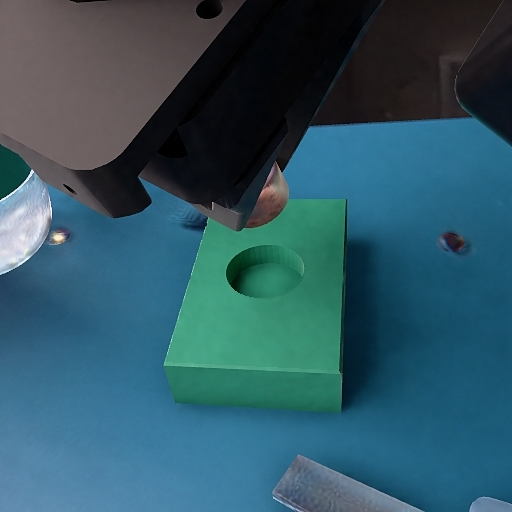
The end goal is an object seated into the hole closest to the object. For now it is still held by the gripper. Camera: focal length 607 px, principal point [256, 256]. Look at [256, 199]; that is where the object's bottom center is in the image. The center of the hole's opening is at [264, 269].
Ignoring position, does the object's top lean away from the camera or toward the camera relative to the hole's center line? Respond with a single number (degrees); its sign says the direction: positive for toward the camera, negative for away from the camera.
14
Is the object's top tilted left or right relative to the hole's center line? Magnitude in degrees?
left, 15°
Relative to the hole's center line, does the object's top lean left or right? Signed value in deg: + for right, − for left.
-15
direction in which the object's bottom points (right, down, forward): [0.32, 0.51, 0.80]
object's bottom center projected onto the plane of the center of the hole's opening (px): [264, 269]
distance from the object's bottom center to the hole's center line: 0.4 mm
